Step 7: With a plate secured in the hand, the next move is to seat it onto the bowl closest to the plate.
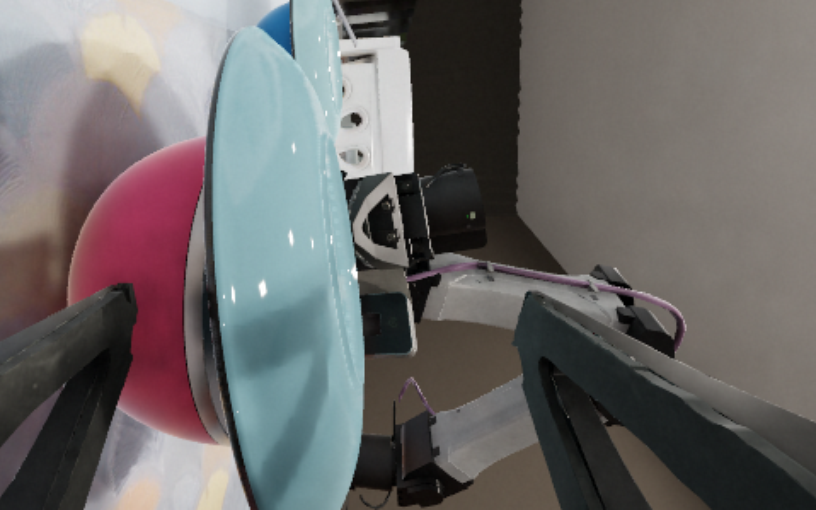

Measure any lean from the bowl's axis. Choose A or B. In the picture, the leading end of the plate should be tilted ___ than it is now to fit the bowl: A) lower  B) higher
B
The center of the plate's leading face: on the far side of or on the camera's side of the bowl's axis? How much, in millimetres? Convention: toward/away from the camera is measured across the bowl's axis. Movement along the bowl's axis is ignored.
Hard to tell from this view: somewhere between 8.0 mm to the camera's side and 2.0 mm to the far side. A closer look or another angle would help.
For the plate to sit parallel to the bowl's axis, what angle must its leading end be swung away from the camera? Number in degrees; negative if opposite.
1.9
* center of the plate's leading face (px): [295, 257]
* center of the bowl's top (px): [266, 274]
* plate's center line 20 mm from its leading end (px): [343, 251]
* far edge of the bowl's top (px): [299, 272]
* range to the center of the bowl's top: 17.9 cm
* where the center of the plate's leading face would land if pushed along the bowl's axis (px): [262, 256]
